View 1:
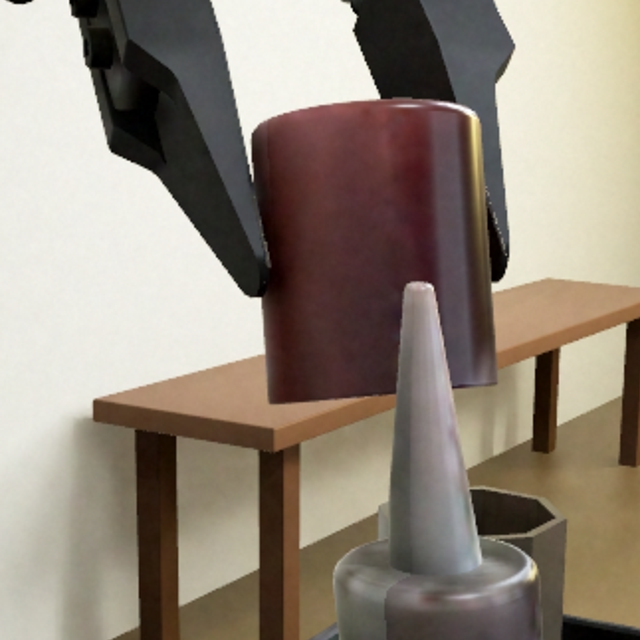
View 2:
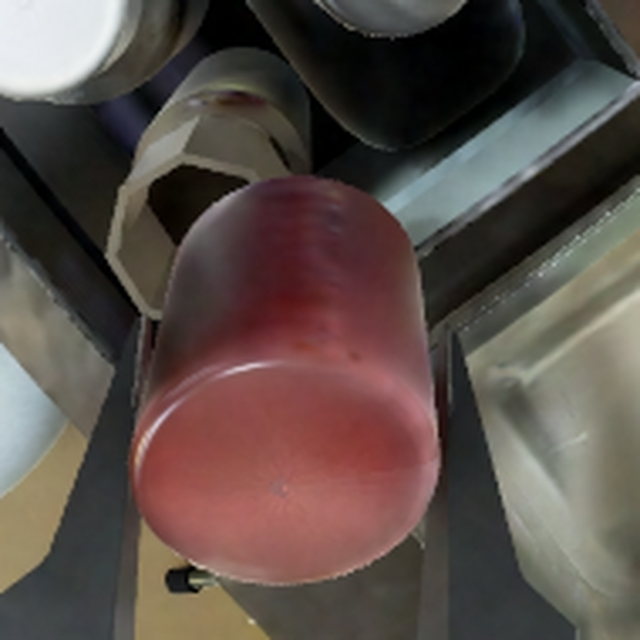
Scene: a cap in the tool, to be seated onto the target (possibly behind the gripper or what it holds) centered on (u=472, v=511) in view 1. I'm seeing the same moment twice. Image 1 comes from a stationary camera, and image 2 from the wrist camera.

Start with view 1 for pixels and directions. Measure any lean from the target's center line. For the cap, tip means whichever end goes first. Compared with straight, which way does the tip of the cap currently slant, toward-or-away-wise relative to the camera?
Toward the camera
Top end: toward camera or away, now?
away
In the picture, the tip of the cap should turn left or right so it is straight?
left
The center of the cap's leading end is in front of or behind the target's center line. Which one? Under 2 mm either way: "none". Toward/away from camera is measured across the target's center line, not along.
in front
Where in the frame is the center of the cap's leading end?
(384, 395)
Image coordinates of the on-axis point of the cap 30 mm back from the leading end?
(364, 170)
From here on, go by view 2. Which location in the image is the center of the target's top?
(197, 244)
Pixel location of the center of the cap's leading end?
(294, 286)
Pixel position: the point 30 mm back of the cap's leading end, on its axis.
(293, 441)
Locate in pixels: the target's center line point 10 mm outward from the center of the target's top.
(190, 264)
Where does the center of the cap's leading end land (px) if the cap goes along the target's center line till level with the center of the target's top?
(295, 247)
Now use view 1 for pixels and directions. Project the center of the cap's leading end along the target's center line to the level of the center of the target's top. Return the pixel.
(382, 522)
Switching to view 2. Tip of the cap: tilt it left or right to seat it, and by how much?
Right by 3°
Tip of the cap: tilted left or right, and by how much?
Left by 3°
